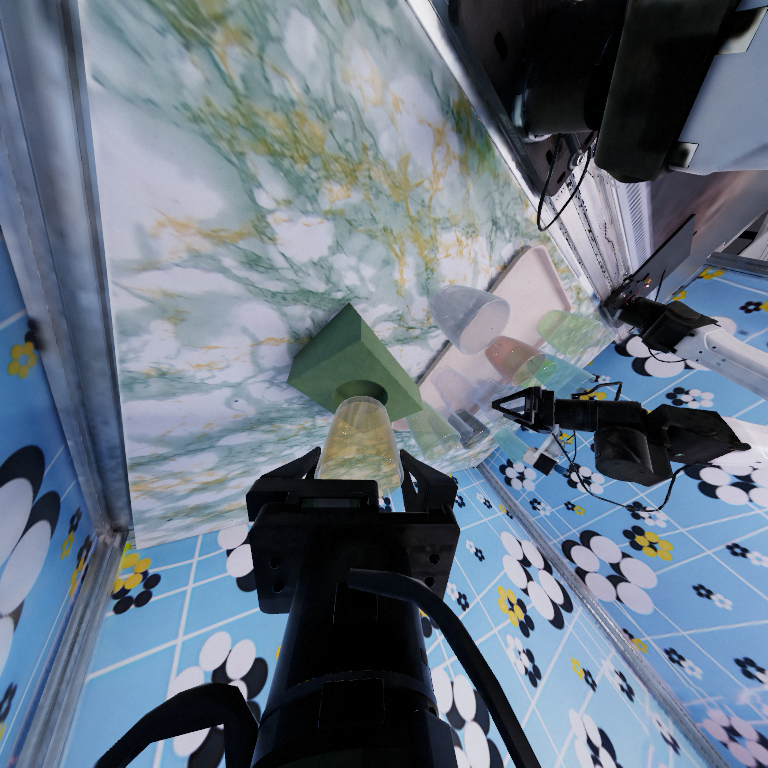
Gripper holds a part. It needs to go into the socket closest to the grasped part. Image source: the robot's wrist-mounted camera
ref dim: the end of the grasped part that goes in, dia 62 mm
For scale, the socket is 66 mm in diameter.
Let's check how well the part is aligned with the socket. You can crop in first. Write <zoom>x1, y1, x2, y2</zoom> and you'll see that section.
<zoom>290, 340, 470, 520</zoom>
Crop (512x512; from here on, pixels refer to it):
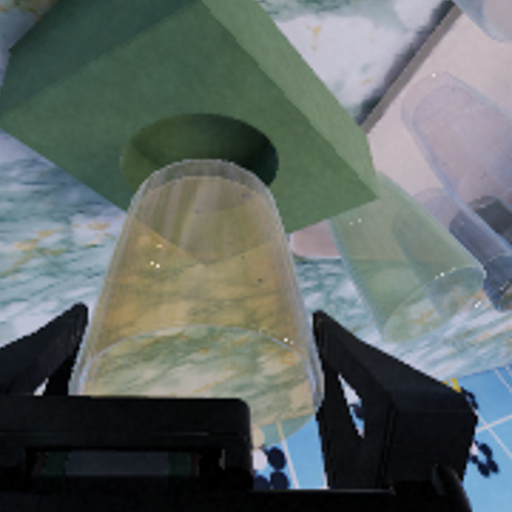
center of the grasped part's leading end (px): (203, 210)
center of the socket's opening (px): (200, 167)
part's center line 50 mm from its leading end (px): (201, 317)
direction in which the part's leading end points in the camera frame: [-0.07, -0.60, 0.80]
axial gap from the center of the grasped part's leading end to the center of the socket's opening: 24 mm
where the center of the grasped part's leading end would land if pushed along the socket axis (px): (204, 162)
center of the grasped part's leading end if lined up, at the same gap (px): (199, 215)
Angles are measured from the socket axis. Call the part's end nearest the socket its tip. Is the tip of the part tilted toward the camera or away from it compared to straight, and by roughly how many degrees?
Away from the camera, 10.5°
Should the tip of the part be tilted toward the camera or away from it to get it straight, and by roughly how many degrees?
Toward the camera, 10.5°
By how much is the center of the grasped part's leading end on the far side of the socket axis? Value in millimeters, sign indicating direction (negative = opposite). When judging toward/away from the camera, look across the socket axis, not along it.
-3
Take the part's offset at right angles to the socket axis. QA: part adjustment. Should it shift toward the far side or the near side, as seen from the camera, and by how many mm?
Far side, 3 mm
